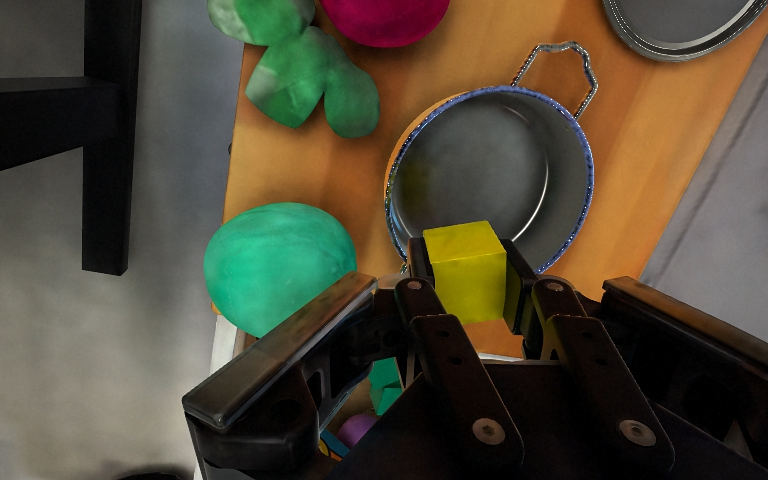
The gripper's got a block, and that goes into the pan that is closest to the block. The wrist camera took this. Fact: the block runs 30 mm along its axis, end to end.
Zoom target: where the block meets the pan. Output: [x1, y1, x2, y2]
[250, 0, 700, 450]
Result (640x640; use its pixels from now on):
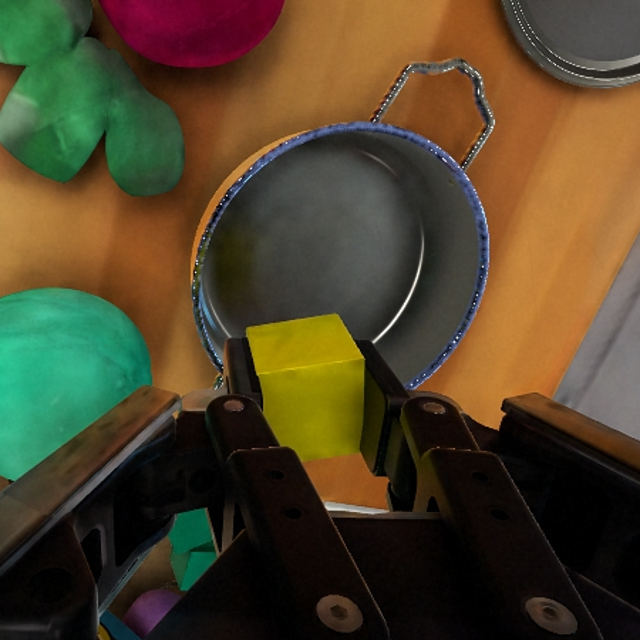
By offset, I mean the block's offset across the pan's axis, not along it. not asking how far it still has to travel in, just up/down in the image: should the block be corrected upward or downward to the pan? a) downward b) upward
b
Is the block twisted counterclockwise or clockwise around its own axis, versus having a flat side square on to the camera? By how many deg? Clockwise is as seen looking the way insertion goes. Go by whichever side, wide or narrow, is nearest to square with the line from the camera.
Clockwise, 21 degrees
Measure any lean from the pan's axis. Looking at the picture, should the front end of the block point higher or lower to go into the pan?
lower
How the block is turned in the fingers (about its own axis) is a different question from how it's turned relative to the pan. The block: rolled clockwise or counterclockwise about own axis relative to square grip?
Counterclockwise
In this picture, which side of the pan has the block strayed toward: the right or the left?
It has strayed toward the left.
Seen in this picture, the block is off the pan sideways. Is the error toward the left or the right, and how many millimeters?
Toward the left, 21.2 mm
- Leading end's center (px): [293, 362]
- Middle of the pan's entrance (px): [344, 285]
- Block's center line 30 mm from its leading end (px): [319, 415]
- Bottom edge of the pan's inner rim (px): [330, 414]
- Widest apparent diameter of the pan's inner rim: 302 px
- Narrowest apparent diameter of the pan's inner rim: 262 px
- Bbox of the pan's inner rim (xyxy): [200, 130, 482, 414]
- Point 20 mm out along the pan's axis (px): [370, 305]
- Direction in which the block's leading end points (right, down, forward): [-0.06, -0.41, 0.91]
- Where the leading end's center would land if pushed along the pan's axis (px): [277, 340]
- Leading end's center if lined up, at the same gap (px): [367, 303]
